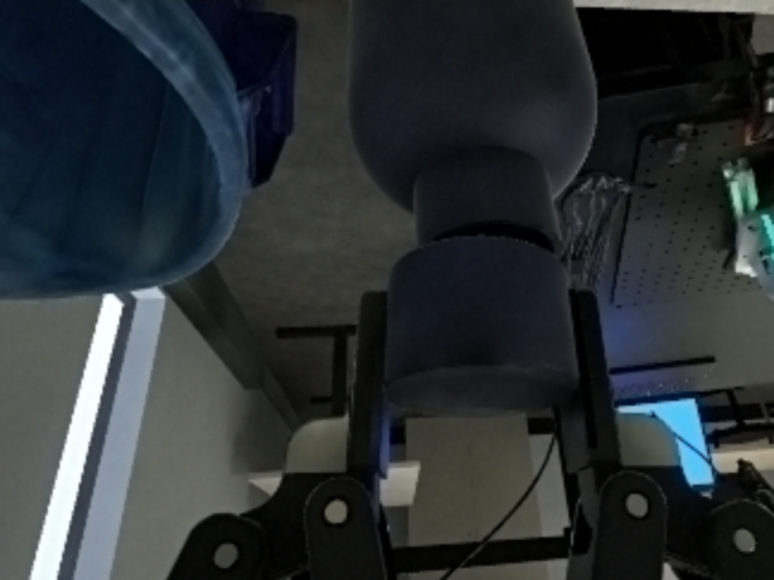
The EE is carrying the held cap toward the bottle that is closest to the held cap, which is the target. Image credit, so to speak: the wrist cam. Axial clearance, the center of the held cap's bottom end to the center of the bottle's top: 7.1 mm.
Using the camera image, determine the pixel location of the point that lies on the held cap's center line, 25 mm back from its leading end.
(479, 384)
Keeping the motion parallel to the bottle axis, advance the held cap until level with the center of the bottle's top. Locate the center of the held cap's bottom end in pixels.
(473, 253)
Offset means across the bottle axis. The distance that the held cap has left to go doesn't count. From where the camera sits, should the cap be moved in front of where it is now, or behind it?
behind
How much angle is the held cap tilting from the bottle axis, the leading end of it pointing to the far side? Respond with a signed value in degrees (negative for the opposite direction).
1
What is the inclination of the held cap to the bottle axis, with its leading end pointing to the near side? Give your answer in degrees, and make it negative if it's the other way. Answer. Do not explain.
-1
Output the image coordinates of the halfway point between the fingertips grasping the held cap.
(476, 297)
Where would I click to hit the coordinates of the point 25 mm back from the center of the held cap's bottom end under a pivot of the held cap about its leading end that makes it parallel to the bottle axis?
(487, 383)
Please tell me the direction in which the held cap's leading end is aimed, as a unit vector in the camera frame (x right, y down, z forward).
[-0.02, -0.86, 0.52]
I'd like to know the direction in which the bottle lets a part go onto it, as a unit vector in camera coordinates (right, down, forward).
[-0.09, -0.86, 0.51]
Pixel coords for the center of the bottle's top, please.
(490, 259)
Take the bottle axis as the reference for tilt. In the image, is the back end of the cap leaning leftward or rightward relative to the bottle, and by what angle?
Leftward, 4°
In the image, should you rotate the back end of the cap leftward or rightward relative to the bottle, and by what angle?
Rightward, 4°
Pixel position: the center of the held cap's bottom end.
(476, 279)
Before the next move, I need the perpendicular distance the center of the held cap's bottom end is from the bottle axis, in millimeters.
5.3 mm
